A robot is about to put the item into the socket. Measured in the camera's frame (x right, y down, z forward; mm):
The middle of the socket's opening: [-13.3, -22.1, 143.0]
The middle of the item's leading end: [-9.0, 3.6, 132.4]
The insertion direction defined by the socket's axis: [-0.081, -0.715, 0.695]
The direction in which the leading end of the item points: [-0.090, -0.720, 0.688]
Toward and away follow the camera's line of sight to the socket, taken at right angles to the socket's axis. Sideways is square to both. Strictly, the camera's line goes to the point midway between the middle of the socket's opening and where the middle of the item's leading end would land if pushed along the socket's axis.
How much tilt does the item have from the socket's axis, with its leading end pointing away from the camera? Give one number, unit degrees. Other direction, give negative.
0
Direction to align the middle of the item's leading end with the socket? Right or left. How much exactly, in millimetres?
2.4 mm left
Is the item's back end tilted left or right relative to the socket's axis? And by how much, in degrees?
1 degree right
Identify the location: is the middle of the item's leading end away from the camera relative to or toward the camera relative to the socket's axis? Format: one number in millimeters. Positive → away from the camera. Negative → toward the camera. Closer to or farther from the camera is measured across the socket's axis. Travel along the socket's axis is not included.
10.2
